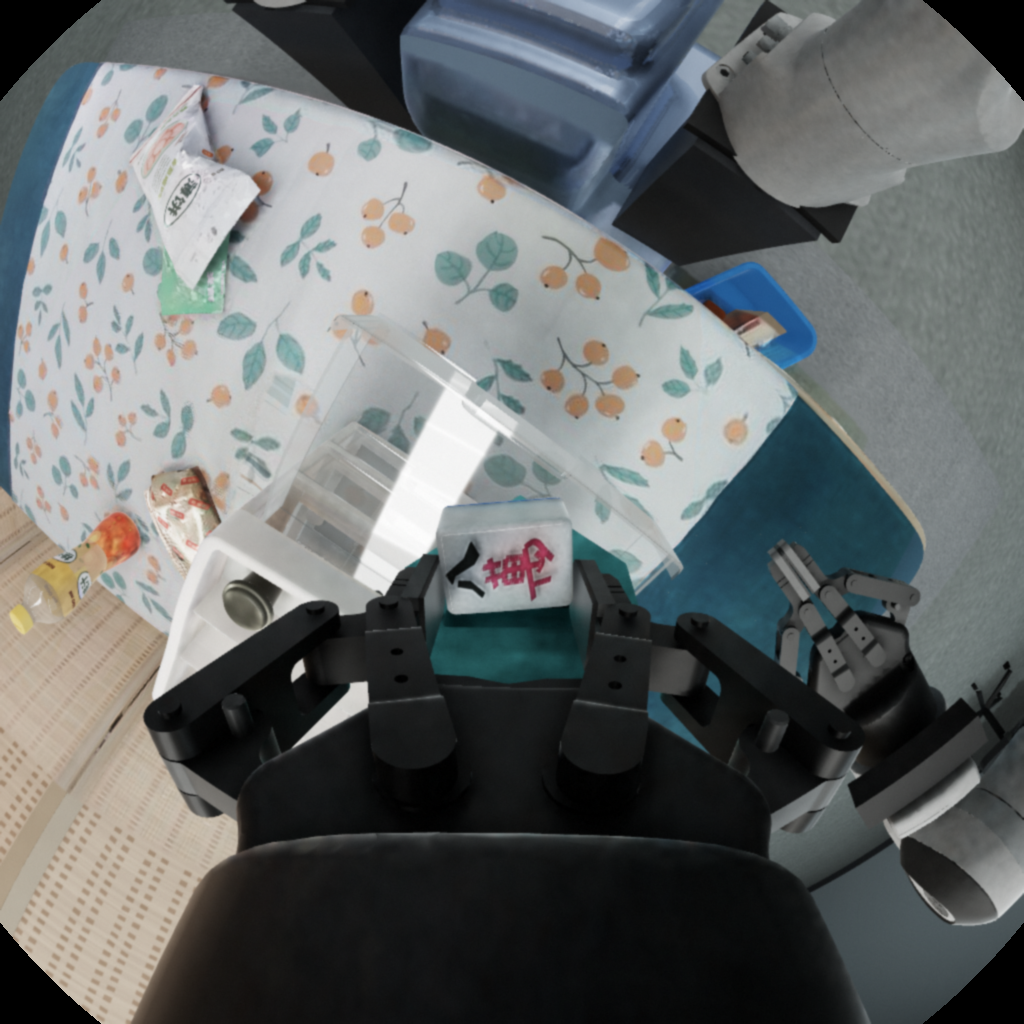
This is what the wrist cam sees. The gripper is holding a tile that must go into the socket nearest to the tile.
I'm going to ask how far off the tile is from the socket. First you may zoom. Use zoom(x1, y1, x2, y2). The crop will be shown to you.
zoom(390, 470, 660, 740)
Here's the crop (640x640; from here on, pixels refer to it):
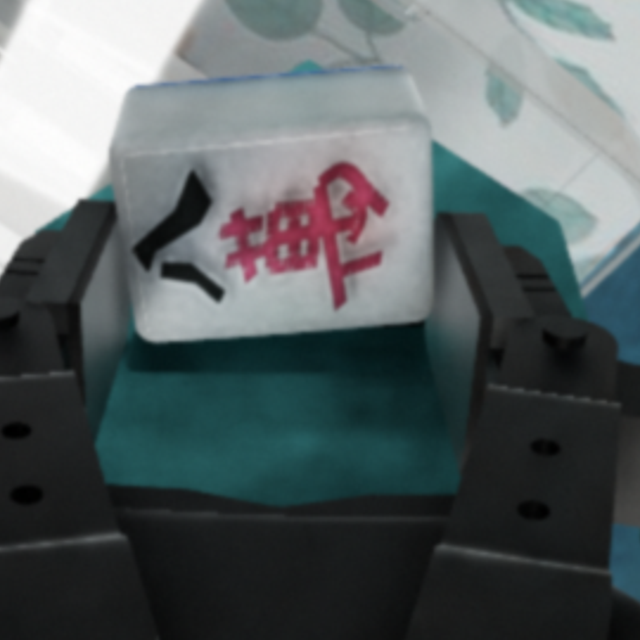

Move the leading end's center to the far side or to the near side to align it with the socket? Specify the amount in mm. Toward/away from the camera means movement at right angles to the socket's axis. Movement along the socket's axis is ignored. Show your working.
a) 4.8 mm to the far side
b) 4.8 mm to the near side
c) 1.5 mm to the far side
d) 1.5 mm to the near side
Leading end at (283,299), socket at (284,320)
Gap along the axis ≈ 7.8 mm
Pushed straight in, it lands at (286,339)
Its miss has a component of 18.5 px to the near side
Scale that way ≈ 3.84 px/mm
Offset = 18.5 / 3.84 = 4.8 mm
Answer: a

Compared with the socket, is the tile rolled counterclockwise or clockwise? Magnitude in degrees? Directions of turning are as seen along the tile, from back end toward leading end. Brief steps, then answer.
Across its leading end, its midline runs from (145,308) to (422,287)
Matched to the socket, that would run from (146,301) to (423,294)
So it's rolled about 5° counterclockwise
Answer: 5° counterclockwise

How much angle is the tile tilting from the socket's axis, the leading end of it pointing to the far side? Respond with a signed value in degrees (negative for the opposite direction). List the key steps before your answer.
If it were straight, the tile would be seen about 54° from end-on
It's seen about 57° from end-on
Its back end leans 57 - 54 = 3° to the far side, so its leading end points to the near side
Answer: -3

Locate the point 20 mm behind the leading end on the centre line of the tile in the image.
(273,183)

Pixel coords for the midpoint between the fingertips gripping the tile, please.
(279,281)

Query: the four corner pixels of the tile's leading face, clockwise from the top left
(150,273), (413,252), (433,325), (139,348)

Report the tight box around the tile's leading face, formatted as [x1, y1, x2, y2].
[139, 252, 433, 348]

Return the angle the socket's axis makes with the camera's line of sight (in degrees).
53

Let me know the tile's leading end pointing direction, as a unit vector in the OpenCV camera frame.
[0.07, 0.92, 0.37]

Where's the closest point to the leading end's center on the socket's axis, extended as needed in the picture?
(281,281)
